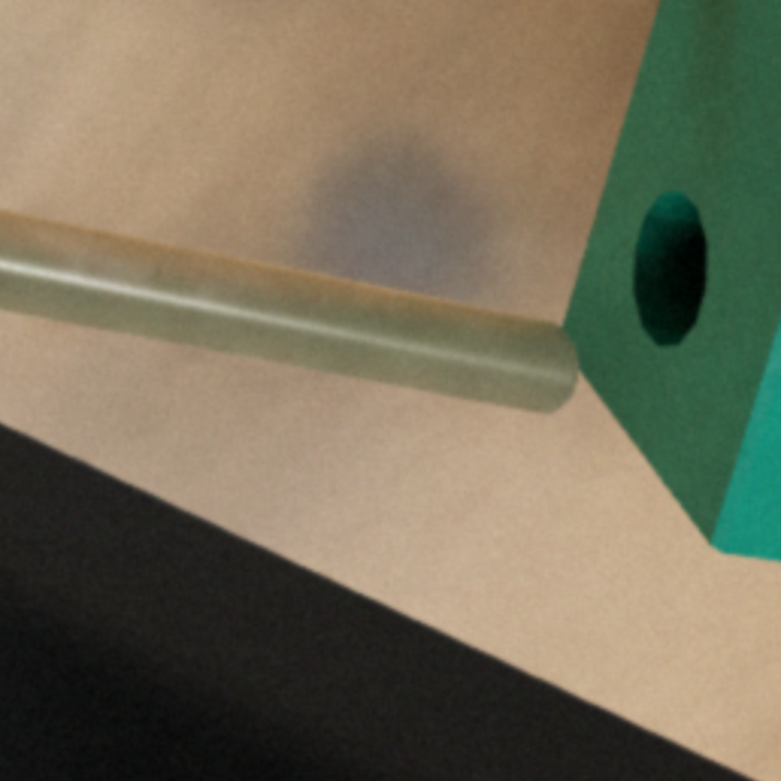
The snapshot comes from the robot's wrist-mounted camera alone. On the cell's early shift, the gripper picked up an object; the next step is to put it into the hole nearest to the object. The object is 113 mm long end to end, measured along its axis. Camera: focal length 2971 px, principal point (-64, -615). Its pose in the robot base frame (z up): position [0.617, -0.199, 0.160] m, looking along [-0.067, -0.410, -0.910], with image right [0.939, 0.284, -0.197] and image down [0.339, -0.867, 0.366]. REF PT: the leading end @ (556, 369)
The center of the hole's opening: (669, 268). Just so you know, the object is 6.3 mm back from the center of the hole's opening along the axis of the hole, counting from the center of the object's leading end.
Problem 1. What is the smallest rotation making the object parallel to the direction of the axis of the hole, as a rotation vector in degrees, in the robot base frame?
[2, -6, 7]
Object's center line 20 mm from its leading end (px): (173, 293)
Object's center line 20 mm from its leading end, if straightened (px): (139, 302)
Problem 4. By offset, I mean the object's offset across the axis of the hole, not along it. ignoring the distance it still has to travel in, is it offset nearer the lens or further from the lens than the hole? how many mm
nearer the lens, 2.2 mm
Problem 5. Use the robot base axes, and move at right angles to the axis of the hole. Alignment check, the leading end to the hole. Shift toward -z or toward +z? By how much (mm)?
-z, 4.9 mm
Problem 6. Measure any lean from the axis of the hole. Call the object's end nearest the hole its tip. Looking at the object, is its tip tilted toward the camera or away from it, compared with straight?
away
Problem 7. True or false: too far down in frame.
True
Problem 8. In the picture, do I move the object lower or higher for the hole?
Move it higher in the picture.
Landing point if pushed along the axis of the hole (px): (682, 389)
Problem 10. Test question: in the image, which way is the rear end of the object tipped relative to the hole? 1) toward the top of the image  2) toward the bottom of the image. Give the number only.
1
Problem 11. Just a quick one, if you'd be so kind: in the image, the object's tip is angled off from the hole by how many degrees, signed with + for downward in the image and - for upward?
+2°
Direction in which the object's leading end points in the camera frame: [0.89, 0.28, 0.35]
